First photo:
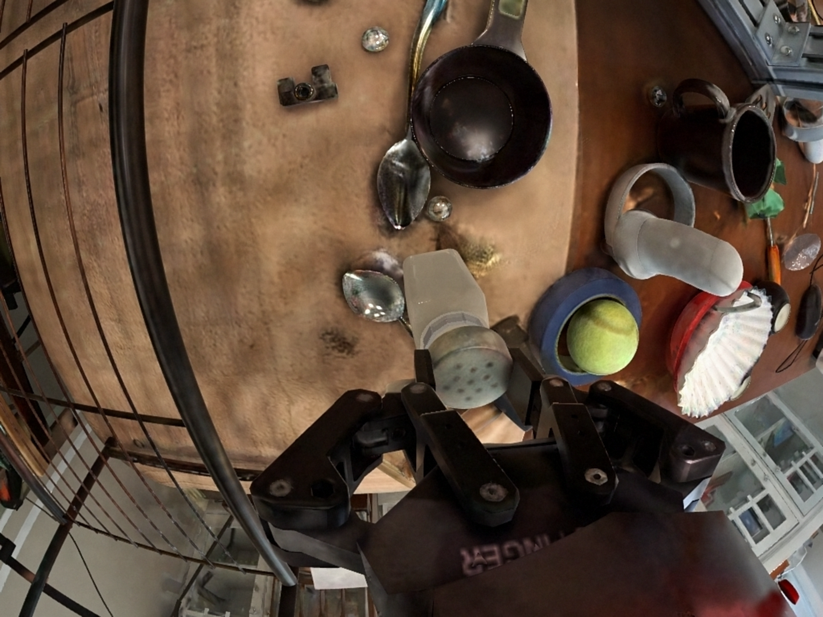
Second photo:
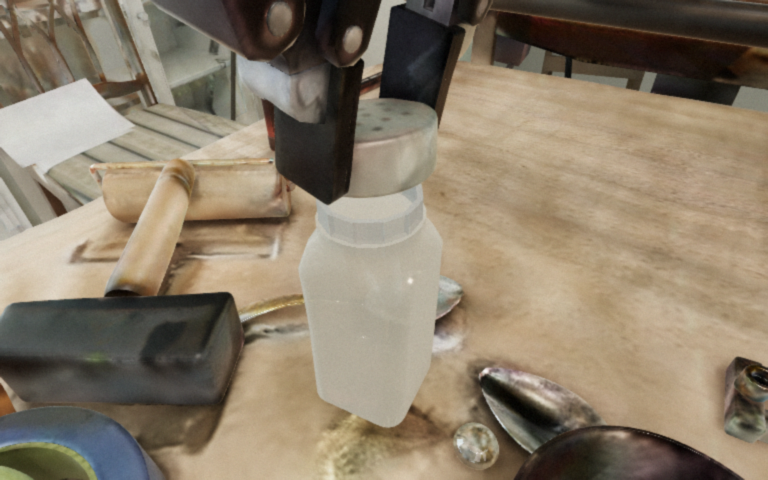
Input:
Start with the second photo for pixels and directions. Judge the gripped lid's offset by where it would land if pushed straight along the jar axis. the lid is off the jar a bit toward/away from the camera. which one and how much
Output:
toward, 3 mm
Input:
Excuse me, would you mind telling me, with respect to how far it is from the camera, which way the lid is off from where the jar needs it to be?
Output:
Too near the camera
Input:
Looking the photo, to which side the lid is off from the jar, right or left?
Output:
Right
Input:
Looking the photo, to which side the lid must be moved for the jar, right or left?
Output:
Left
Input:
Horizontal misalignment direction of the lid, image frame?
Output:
right
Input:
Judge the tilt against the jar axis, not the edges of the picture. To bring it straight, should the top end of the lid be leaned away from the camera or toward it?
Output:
Lean it 4.5 degrees toward the camera.
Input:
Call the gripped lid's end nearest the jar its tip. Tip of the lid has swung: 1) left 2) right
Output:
2
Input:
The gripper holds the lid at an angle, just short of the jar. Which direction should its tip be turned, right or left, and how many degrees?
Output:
Left, 3.0 degrees
